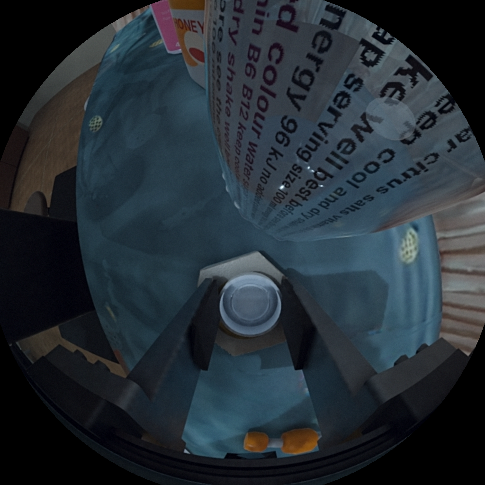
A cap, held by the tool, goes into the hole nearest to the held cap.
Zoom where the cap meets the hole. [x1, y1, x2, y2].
[190, 220, 340, 370]
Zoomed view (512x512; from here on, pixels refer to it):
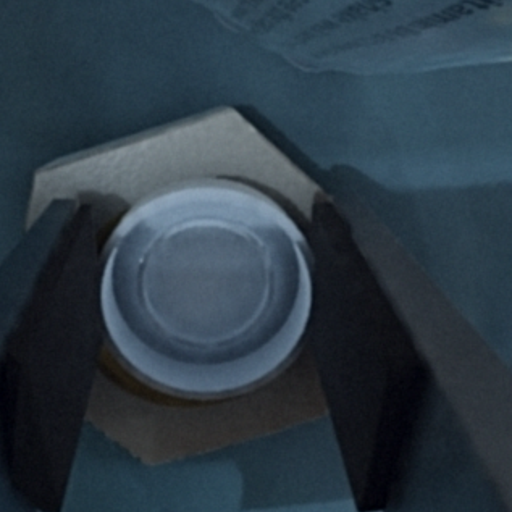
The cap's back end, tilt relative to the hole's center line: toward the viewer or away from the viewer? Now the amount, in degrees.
toward, 1°
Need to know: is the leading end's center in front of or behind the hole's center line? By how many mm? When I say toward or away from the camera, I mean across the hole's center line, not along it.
in front, 5.5 mm
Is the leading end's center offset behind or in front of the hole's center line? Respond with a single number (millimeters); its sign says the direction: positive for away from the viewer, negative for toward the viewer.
-5.5
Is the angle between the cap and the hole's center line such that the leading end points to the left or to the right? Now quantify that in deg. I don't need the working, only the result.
right, 2°
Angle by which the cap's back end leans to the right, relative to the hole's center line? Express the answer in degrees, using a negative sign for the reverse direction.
-2
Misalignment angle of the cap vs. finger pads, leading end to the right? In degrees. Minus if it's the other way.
0
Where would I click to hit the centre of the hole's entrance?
(187, 307)
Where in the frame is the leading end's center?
(205, 277)
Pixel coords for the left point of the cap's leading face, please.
(104, 281)
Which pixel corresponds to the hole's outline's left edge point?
(81, 311)
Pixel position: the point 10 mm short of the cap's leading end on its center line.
(206, 295)
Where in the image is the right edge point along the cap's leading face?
(306, 269)
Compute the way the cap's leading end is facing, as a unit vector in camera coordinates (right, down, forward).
[0.03, 0.04, 1.00]
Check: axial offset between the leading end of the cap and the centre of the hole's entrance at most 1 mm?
yes
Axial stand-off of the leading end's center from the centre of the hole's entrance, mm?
0.6 mm
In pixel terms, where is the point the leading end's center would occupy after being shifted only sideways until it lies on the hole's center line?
(187, 308)
